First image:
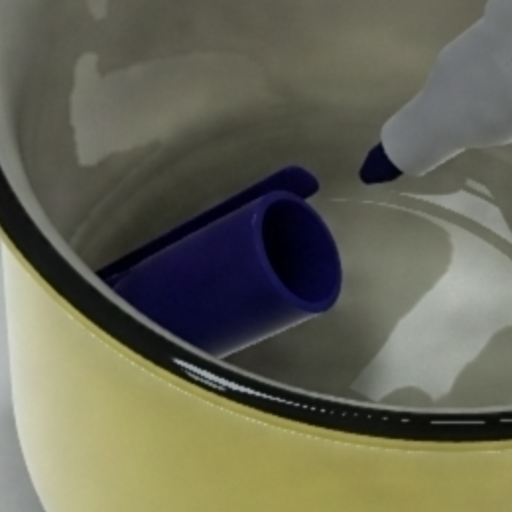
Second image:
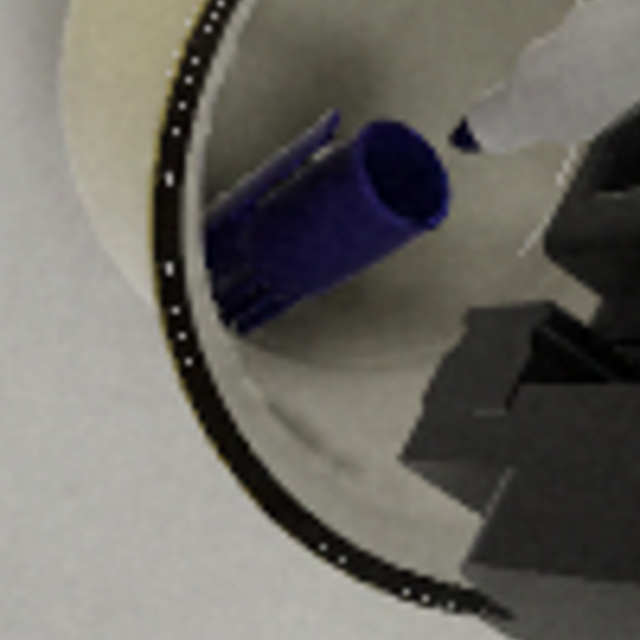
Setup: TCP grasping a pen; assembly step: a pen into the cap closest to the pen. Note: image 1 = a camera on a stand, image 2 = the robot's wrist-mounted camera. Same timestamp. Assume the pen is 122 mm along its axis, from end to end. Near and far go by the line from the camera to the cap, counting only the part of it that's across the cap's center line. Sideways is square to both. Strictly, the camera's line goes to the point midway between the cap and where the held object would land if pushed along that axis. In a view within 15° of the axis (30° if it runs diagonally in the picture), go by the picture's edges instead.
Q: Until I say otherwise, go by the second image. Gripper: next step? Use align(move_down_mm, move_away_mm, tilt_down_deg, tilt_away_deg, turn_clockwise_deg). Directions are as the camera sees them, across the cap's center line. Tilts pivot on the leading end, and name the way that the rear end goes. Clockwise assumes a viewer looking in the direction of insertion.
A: align(-0.3, 4.4, -5, 9, 0)
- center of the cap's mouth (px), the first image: (299, 250)
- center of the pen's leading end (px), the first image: (363, 178)
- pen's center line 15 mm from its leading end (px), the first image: (451, 114)
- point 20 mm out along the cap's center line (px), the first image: (432, 185)
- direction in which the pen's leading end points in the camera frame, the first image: [-0.52, 0.37, 0.77]
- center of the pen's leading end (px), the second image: (453, 143)
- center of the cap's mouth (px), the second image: (404, 173)
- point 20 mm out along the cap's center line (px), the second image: (509, 103)
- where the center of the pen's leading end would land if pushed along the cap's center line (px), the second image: (386, 188)
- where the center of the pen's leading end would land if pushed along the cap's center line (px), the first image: (278, 221)
